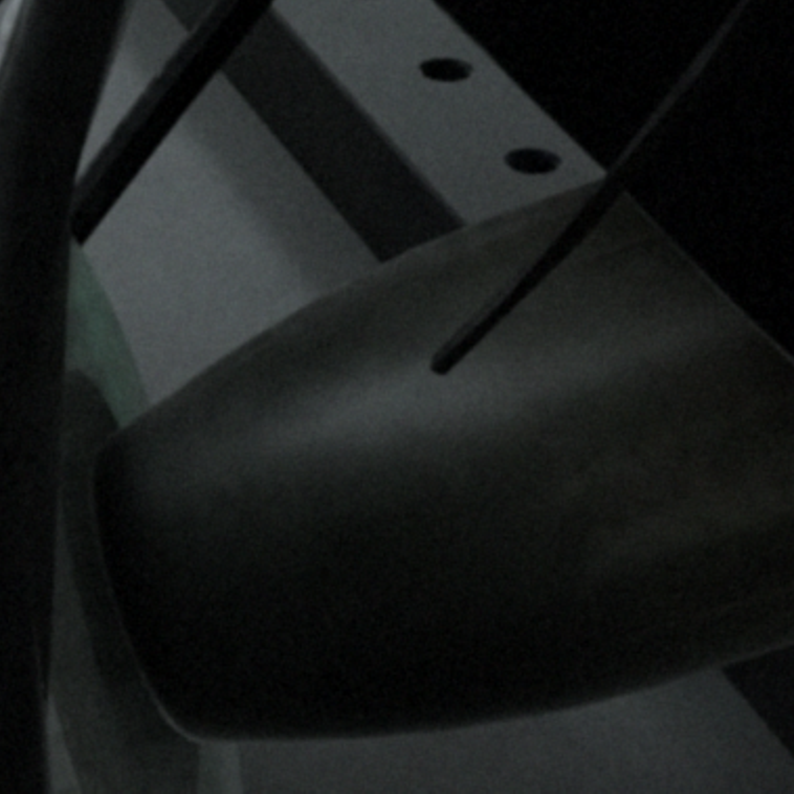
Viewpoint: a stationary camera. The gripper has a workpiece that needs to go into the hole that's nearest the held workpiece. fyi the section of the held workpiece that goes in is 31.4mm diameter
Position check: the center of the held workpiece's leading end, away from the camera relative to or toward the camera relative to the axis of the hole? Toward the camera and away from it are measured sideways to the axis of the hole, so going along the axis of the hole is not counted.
Toward
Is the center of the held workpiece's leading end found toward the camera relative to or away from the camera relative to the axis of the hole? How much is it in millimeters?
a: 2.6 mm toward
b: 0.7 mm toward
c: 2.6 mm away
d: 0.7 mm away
a
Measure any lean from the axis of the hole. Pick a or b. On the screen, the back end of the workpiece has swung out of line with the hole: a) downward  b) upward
b
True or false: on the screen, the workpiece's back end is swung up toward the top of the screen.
True
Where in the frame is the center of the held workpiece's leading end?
(138, 596)
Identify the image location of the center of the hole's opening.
(129, 592)
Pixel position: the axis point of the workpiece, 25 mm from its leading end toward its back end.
(435, 497)
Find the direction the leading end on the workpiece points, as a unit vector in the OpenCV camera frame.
[-0.94, 0.32, 0.11]
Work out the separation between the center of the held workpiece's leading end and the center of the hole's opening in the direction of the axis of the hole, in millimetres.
1.2
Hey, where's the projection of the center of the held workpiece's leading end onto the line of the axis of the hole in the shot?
(143, 588)
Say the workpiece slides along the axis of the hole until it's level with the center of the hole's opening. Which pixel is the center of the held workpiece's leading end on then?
(124, 599)
